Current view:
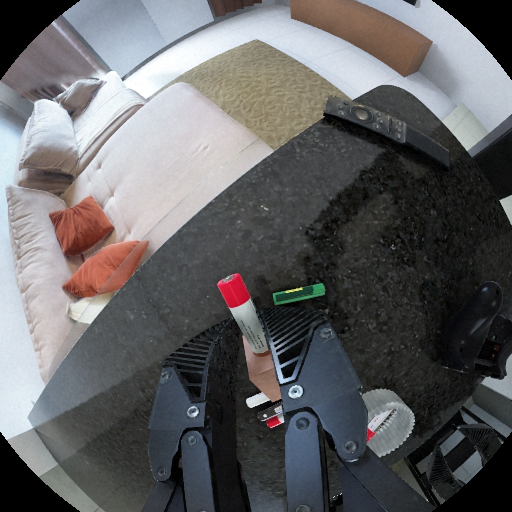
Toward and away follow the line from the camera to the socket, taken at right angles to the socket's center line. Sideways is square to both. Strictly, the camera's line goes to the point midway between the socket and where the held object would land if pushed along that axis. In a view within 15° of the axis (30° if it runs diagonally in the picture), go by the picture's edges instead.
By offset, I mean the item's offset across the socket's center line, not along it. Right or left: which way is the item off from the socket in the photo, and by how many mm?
Left, 1.9 mm
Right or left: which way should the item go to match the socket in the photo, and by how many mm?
Right, 1.9 mm
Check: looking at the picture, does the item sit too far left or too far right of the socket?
Too far left
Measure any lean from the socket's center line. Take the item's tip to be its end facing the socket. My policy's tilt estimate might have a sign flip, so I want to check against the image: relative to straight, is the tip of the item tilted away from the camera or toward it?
The tip is tilted toward the camera.
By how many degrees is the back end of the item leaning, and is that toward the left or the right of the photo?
6°, toward the right.
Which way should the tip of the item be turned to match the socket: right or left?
Right
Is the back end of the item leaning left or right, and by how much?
Right, 6°
